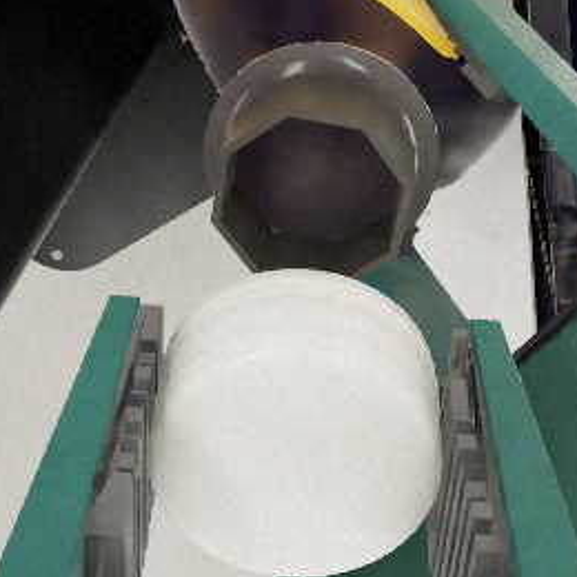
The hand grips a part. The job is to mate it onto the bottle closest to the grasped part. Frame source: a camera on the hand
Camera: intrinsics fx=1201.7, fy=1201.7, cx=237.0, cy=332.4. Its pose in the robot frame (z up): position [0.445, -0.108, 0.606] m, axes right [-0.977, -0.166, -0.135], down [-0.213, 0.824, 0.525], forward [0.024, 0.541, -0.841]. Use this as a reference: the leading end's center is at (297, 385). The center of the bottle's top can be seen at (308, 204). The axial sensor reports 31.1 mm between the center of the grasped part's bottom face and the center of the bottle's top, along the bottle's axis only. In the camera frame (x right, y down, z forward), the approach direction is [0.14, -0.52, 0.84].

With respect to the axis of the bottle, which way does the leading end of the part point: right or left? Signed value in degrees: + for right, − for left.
-3.7
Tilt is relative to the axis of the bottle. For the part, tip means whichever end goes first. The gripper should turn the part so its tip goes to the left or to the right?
So the tip goes to the right.
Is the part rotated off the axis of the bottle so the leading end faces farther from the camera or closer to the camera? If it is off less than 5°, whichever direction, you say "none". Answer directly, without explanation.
none
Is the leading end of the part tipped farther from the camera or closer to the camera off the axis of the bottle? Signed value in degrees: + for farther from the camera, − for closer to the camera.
-0.5
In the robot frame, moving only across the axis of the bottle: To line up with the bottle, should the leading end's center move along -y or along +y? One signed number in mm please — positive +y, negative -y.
-11.5
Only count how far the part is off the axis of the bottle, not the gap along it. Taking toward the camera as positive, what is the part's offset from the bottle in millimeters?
-11.6 mm
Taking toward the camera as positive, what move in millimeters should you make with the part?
11.6 mm
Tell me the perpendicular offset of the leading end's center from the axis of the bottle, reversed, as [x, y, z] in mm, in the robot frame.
[3.5, -11.5, 0.0]
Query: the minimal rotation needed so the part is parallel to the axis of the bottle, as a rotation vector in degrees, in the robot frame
[0, 4, 0]
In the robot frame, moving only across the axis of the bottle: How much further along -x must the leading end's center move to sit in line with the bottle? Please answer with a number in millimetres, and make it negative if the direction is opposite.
-3.5
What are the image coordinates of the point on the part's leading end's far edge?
(278, 488)
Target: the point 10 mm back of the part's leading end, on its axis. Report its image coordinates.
(295, 430)
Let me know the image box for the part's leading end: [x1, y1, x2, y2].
[163, 266, 435, 489]
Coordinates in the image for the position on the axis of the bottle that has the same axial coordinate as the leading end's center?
(288, 308)
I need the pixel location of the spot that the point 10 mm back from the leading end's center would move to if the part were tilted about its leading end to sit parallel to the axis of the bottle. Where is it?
(290, 428)
